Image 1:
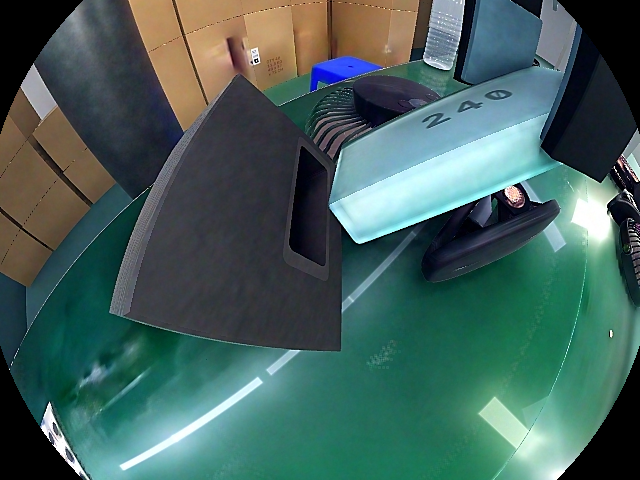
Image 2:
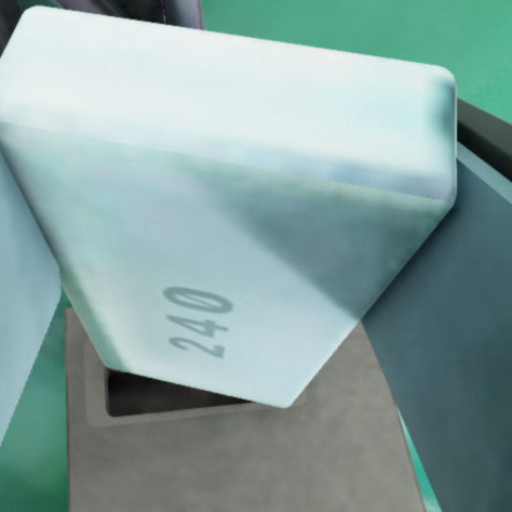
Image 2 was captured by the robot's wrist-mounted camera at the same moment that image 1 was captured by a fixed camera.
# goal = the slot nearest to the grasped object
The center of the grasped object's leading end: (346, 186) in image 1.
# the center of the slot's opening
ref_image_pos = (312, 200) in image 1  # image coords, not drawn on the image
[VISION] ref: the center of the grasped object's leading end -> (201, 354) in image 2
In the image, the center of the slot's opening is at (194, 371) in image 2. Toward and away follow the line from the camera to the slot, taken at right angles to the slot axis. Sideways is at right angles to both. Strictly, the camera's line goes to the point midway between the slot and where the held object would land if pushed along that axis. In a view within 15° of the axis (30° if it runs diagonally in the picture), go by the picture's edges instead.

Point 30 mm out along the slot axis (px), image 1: (391, 167)
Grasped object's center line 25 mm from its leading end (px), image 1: (417, 154)
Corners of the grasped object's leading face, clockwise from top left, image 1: (339, 145), (359, 175), (356, 248), (324, 205)
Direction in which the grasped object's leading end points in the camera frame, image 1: [-0.81, 0.33, 0.48]
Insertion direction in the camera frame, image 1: [-0.80, 0.25, 0.54]
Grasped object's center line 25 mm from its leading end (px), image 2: (203, 319)
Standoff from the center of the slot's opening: 14.1 mm
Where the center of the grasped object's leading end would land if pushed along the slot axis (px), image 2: (195, 369)
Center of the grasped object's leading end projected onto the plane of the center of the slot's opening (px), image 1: (312, 201)

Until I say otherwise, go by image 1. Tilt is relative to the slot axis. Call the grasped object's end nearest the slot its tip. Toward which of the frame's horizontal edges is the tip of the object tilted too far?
Toward the bottom edge

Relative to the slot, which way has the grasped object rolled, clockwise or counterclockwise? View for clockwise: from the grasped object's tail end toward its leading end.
Clockwise

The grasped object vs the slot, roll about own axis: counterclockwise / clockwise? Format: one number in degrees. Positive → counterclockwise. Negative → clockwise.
-19

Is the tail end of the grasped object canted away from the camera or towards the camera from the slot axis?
Away

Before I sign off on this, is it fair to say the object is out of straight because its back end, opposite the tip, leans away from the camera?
Yes

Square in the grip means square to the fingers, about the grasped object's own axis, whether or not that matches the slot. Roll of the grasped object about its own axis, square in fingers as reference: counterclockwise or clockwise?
Clockwise
